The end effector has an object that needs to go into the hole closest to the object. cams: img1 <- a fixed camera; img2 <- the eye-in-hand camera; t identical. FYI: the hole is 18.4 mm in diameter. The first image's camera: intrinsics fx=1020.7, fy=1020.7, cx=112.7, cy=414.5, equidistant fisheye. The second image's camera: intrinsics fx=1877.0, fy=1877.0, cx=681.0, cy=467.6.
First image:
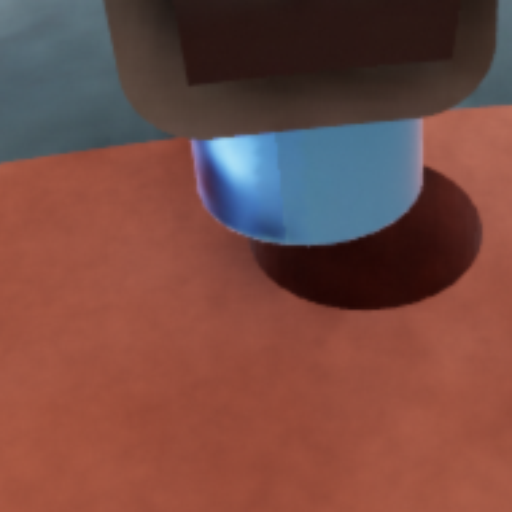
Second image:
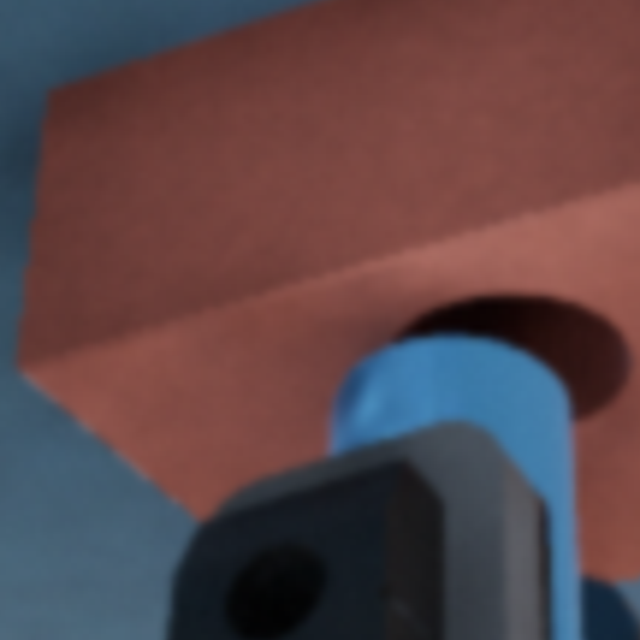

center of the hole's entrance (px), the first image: (365, 226)
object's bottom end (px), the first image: (310, 181)
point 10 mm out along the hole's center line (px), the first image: (360, 121)
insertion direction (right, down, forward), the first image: [0.20, 0.63, 0.75]
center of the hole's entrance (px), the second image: (508, 368)
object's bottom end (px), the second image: (452, 410)
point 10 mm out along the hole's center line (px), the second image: (513, 483)
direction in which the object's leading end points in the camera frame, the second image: [-0.07, -0.80, 0.60]
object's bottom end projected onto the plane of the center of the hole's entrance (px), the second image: (450, 370)
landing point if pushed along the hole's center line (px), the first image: (313, 217)

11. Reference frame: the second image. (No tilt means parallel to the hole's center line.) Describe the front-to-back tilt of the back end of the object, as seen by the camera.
Leaning toward the camera

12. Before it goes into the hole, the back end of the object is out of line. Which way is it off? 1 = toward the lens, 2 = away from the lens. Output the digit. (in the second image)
1

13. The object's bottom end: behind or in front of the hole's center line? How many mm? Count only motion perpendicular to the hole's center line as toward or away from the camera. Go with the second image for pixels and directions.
0 mm
